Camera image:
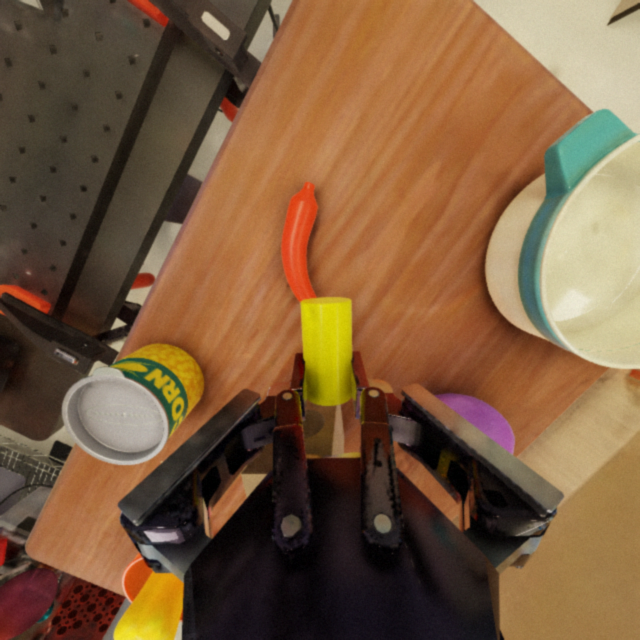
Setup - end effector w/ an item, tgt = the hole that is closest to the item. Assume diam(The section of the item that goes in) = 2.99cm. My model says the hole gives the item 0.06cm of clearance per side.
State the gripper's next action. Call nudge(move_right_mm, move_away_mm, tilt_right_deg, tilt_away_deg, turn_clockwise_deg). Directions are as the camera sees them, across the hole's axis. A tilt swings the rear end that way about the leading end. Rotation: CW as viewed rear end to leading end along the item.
nudge(-20.2, 6.1, -5, -3, 0)
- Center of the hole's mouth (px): x=301, y=423
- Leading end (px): x=329, y=394
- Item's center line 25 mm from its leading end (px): x=327, y=356
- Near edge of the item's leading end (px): x=332, y=406
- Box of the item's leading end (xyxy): [305, 383, 352, 406]
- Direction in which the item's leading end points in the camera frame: [0.04, 0.98, 0.20]
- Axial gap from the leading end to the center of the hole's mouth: 21.9 mm
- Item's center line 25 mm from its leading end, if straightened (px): x=324, y=357
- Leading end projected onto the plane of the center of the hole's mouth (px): x=332, y=423
